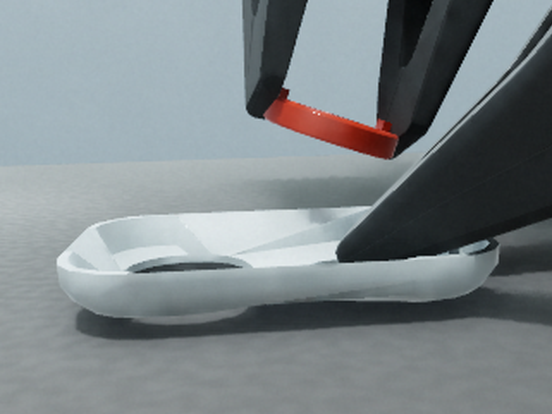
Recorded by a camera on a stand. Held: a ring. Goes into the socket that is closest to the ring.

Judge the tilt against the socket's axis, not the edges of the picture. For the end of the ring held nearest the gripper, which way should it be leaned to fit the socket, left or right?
left
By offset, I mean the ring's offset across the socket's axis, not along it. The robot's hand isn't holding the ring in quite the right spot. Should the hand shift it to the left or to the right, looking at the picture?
It should shift it to the left.
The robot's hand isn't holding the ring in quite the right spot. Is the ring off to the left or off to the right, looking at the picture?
It's off to the right.
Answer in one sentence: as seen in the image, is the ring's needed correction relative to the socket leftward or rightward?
Its needed correction is leftward.
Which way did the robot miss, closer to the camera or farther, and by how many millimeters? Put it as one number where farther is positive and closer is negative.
+25.3 mm
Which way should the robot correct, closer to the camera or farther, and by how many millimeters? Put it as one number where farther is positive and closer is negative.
-25.3 mm
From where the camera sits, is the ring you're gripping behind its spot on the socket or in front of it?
Behind
